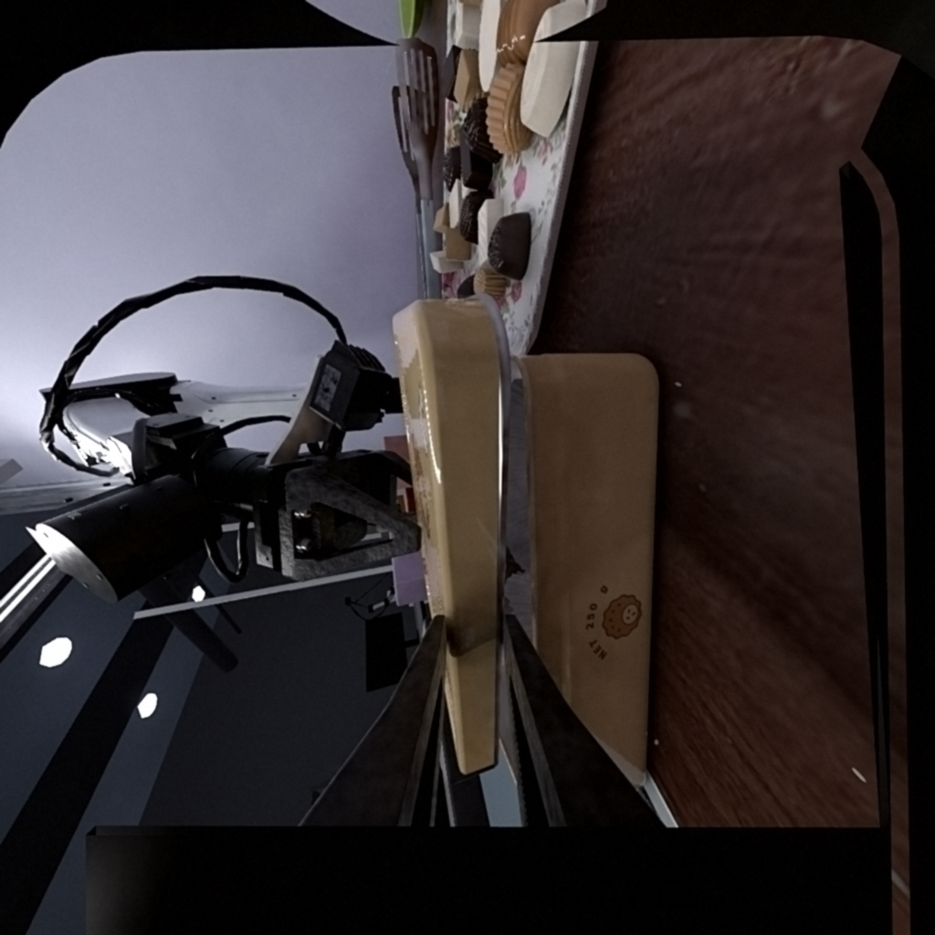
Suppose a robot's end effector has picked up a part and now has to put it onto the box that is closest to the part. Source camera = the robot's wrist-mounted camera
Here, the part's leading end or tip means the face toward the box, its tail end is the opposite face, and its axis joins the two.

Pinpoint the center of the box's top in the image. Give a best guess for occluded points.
[481, 563]

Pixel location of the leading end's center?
[458, 530]

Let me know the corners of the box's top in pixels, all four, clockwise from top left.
[444, 389], [525, 343], [543, 857], [464, 647]

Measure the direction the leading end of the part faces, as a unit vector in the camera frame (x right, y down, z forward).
[0.97, -0.14, 0.22]

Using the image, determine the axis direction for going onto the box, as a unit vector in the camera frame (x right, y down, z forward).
[0.96, -0.11, 0.26]

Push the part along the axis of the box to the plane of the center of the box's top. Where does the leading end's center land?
[480, 526]

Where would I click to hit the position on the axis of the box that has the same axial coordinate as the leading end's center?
[460, 567]

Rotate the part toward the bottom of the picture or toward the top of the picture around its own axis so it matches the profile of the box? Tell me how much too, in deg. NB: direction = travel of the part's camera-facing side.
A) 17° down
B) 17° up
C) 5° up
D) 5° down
B

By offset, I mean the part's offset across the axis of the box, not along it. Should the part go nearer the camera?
No

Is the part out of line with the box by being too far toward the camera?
Yes

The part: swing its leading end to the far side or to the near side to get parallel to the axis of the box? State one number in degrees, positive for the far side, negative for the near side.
3

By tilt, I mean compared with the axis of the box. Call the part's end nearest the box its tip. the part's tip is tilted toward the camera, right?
yes

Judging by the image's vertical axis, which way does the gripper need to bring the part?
Down
